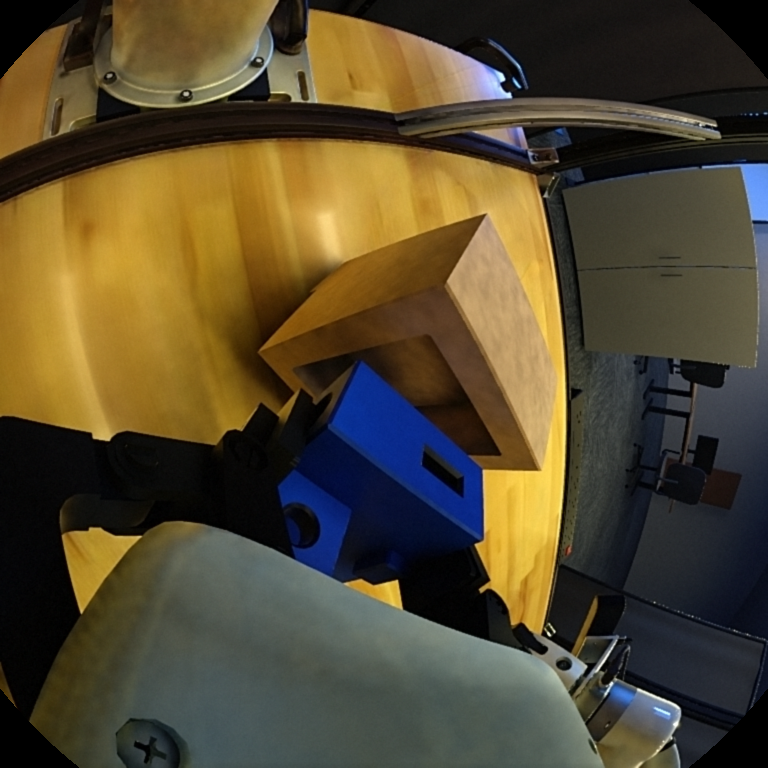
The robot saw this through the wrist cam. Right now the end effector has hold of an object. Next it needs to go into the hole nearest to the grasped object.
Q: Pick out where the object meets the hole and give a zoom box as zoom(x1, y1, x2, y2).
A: zoom(200, 260, 620, 680)
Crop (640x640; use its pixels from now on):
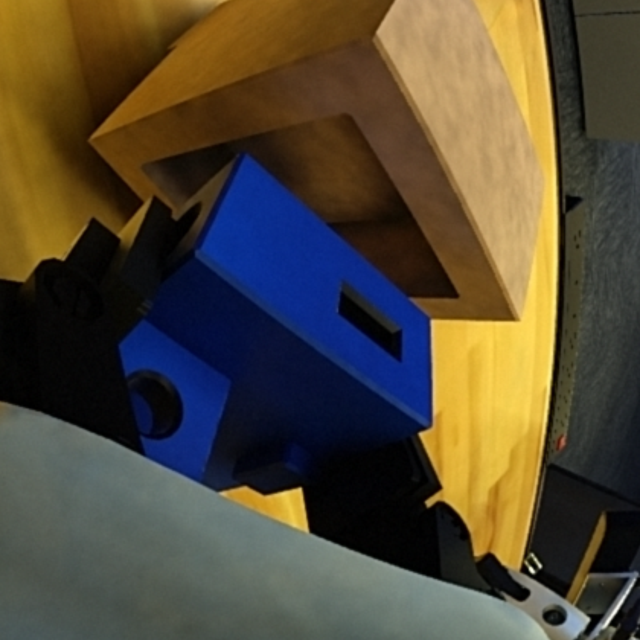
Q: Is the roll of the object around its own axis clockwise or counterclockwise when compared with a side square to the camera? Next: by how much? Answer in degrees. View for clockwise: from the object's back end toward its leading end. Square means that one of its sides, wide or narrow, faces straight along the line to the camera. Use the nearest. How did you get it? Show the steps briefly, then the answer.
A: Across its leading end, its midline runs from (144, 241) to (319, 374)
Square to the camera, that would run from (127, 275) to (349, 349)
So it's rolled about 28° clockwise
Answer: clockwise, 28°
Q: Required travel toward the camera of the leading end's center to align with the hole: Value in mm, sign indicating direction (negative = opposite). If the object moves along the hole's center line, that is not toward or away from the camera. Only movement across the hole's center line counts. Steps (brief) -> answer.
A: Leading end at (237, 314), hole at (288, 228)
Gap along the axis ≈ 29.7 mm
Pushed straight in, it lands at (285, 229)
Its miss has a component of 1.4 px away from the camera
Scale that way ≈ 1.75 px/mm
Offset = 1.4 / 1.75 = 0.8 mm
Answer: 0.8
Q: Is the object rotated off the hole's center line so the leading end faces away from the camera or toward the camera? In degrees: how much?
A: away, 22°
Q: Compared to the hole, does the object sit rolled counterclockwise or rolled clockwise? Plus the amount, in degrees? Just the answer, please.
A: counterclockwise, 16°
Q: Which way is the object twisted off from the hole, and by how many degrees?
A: Counterclockwise, 16°
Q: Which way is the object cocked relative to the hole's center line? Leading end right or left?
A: left
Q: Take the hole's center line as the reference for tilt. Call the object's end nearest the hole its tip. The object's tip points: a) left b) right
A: a
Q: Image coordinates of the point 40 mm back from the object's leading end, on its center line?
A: (193, 446)
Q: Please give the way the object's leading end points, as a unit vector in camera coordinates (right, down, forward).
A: [0.18, -0.54, 0.82]
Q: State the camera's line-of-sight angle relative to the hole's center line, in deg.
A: 60°
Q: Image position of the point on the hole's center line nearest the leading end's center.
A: (240, 314)
